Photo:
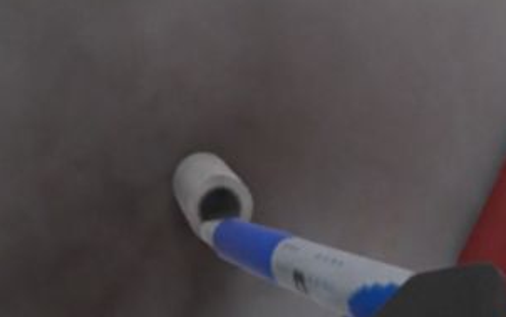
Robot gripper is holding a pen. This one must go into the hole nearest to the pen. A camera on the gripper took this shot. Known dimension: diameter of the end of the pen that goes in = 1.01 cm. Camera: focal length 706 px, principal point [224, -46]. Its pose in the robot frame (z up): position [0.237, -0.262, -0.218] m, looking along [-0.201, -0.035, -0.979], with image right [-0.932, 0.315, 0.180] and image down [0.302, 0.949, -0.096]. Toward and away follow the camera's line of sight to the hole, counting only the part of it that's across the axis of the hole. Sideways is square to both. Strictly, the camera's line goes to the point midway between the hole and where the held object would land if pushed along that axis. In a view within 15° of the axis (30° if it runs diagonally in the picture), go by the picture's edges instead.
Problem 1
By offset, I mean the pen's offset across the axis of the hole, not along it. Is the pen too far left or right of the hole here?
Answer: left
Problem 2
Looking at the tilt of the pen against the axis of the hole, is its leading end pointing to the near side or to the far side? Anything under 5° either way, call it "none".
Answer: none
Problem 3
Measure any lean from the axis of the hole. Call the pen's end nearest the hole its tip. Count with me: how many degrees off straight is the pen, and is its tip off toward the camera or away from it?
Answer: 3 degrees, away from the camera.
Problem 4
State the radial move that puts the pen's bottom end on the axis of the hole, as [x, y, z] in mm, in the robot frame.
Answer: [-7.4, 3.6, 0.0]
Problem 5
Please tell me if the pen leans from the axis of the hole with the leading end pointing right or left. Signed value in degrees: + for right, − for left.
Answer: -11
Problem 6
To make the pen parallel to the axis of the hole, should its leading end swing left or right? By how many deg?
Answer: right, 11°
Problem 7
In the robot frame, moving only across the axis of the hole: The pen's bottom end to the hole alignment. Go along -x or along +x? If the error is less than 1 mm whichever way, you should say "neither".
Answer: -x
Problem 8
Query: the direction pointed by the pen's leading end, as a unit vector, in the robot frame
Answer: [0.18, 0.10, -0.98]
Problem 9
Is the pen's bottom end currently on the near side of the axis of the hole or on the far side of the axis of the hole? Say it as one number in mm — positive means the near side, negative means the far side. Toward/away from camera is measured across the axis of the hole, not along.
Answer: 5
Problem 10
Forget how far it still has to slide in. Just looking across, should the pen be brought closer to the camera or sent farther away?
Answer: farther away
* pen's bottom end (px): [207, 229]
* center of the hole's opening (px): [220, 208]
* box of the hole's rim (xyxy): [200, 188, 239, 229]
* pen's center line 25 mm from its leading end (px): [236, 241]
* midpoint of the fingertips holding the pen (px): [484, 304]
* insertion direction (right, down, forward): [-0.18, 0.10, 0.98]
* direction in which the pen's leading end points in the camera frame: [-0.31, 0.24, 0.92]
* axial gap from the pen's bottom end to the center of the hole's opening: 26 mm
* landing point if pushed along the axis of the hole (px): [194, 206]
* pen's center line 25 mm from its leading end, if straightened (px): [222, 258]
